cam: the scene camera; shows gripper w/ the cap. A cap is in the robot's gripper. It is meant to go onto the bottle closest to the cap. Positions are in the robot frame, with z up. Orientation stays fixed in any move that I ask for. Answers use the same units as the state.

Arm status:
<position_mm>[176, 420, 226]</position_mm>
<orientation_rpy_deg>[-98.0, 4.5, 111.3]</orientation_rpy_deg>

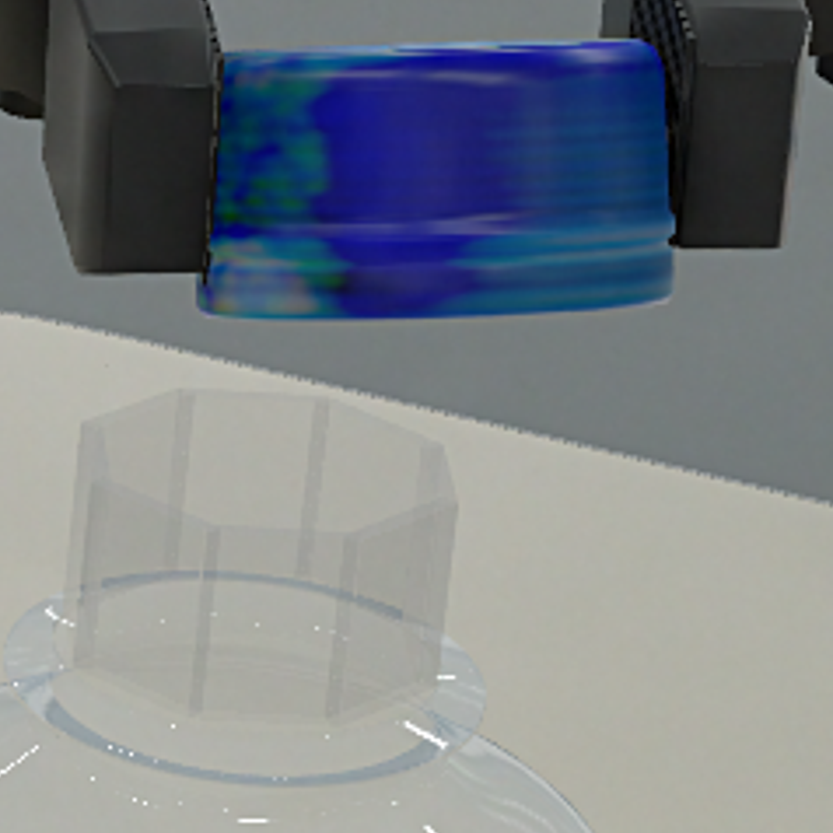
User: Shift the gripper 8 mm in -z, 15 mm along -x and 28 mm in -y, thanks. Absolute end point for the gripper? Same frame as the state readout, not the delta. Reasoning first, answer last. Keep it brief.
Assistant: Now at [176, 420, 226]
Move by [-15, -28, -8]
x: 176 - 15 = 161
y: 420 - 28 = 392
z: 226 - 8 = 218
So: [161, 392, 218]
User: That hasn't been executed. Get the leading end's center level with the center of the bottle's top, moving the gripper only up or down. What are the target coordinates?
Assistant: [176, 420, 214]
